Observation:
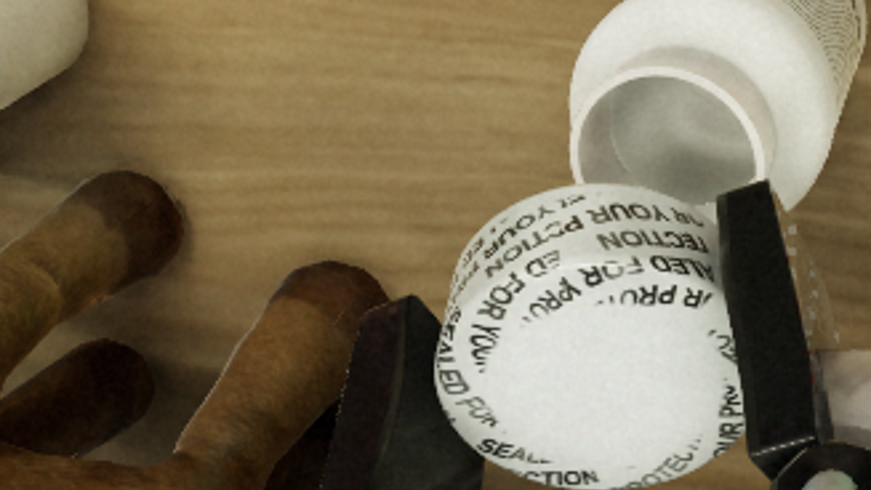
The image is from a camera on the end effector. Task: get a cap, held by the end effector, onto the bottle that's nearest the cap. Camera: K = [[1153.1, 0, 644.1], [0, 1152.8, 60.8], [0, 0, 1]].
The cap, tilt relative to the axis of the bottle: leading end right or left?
Left
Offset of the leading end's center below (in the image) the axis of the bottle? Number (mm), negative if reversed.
4.4
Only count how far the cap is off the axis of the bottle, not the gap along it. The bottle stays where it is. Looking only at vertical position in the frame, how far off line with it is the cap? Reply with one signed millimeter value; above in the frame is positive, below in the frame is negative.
-4.4 mm
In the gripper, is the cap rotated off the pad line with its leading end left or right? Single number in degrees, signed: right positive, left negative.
-2
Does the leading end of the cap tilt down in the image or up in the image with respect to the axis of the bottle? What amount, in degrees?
Up, 14 degrees
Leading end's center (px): (599, 291)
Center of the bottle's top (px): (665, 162)
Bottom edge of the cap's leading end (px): (601, 391)
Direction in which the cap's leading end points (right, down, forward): [-0.02, -0.54, 0.84]
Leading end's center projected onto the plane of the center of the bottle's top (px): (665, 188)
